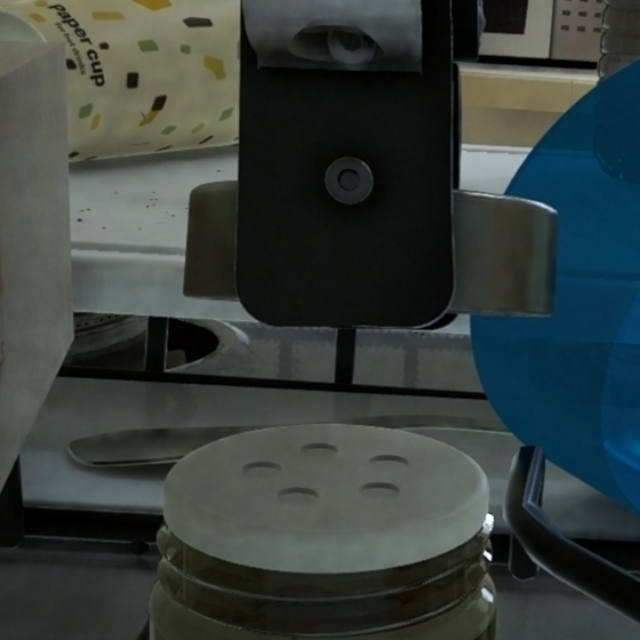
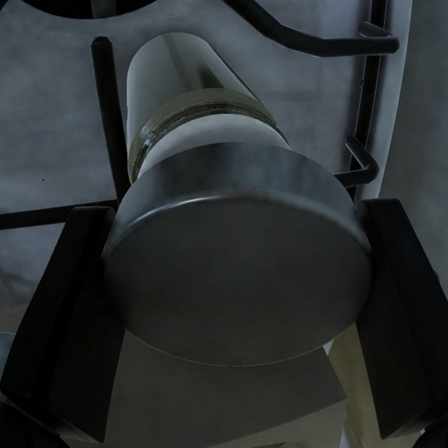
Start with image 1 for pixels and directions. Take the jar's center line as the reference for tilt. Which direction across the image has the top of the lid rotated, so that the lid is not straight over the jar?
Right
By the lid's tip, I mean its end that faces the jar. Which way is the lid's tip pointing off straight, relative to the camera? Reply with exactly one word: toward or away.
toward
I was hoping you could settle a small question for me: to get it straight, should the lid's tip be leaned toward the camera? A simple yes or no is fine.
No
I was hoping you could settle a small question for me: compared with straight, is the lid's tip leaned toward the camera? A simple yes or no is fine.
Yes
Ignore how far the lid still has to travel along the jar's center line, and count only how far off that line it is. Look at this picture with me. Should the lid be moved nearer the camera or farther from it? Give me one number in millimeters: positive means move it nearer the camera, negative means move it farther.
+2 mm
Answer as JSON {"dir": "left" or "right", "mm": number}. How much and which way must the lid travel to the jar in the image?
{"dir": "left", "mm": 4}
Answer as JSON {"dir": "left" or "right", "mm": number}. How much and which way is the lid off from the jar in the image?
{"dir": "right", "mm": 4}
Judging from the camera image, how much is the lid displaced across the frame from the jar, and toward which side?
4 mm toward the right
